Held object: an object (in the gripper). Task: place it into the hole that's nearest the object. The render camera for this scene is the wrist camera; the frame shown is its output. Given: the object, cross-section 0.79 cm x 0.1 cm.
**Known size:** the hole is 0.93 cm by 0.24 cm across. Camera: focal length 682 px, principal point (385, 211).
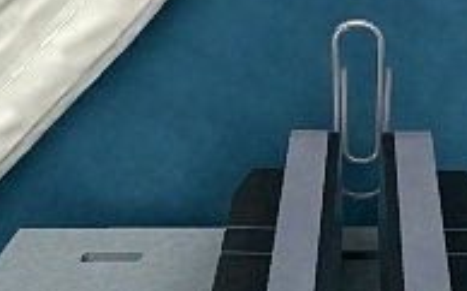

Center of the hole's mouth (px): (349, 255)
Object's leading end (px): (360, 198)
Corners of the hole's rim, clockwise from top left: (320, 251), (379, 250), (379, 260), (319, 260)
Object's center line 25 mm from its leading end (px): (362, 46)
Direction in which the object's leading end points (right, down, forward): [-0.03, 0.77, 0.64]
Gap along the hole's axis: 9 mm
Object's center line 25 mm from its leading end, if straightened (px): (361, 36)
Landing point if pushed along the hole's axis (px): (360, 249)

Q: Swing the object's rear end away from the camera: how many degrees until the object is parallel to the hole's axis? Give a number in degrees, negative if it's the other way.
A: 7

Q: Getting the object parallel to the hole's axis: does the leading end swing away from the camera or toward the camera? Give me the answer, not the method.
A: Toward

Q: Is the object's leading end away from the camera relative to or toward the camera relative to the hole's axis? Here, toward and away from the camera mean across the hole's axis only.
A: Away

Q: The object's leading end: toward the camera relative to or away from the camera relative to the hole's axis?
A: Away
